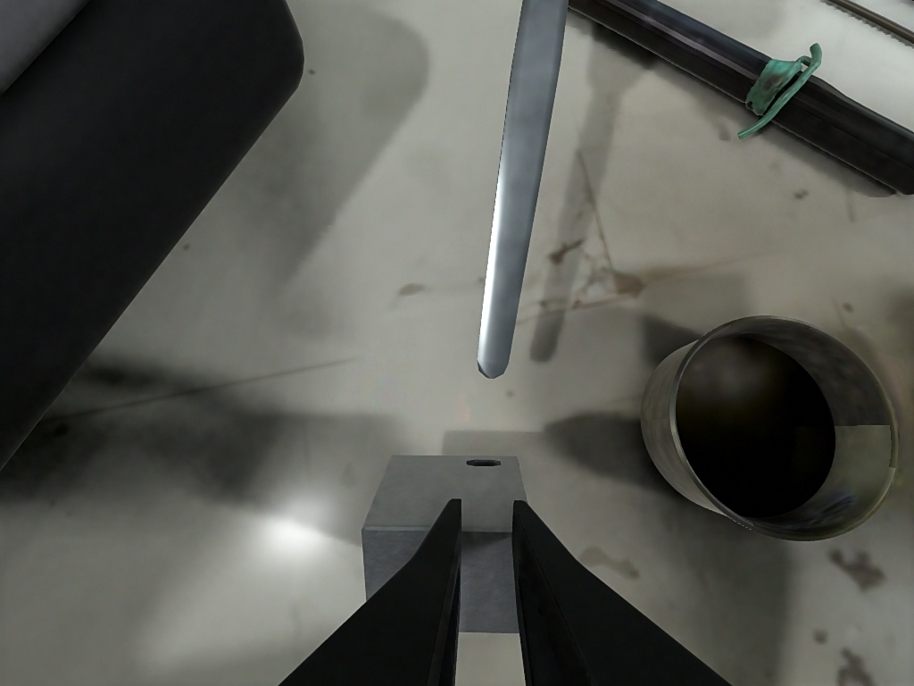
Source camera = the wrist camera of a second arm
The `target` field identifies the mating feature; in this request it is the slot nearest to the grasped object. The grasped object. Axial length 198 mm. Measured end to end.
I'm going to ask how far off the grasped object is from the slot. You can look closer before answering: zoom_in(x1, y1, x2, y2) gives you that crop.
zoom_in(380, 230, 660, 510)
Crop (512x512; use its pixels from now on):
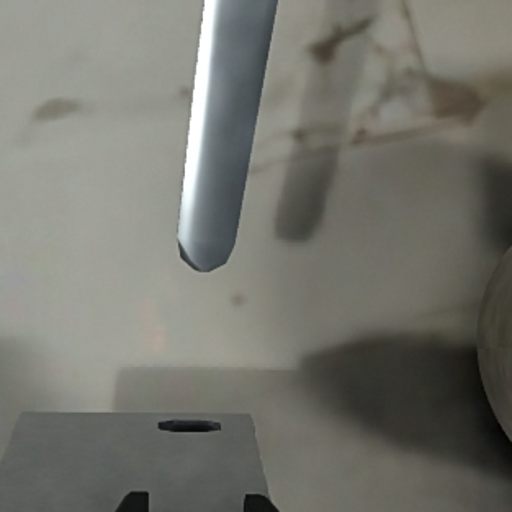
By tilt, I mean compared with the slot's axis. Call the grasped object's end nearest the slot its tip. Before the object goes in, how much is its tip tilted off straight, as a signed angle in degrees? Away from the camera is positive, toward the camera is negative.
-6°
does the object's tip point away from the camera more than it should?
no
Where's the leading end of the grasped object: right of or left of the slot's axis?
right
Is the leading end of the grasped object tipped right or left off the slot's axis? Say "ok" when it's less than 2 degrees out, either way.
left
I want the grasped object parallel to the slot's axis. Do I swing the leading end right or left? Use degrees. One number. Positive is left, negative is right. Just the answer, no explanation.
-8
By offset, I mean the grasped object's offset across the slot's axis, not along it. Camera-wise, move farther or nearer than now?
Nearer
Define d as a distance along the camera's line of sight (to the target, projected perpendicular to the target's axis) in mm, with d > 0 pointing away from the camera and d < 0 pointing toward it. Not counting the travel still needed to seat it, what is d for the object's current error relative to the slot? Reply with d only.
1
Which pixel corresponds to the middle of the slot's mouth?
(189, 425)
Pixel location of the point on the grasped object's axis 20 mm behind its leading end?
(216, 167)
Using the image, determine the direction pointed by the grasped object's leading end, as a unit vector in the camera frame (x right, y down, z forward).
[-0.13, 0.98, 0.13]
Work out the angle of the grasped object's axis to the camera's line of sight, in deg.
78
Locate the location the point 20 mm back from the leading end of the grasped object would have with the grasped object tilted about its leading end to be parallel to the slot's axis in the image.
(202, 168)
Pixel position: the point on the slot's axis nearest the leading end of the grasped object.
(190, 271)
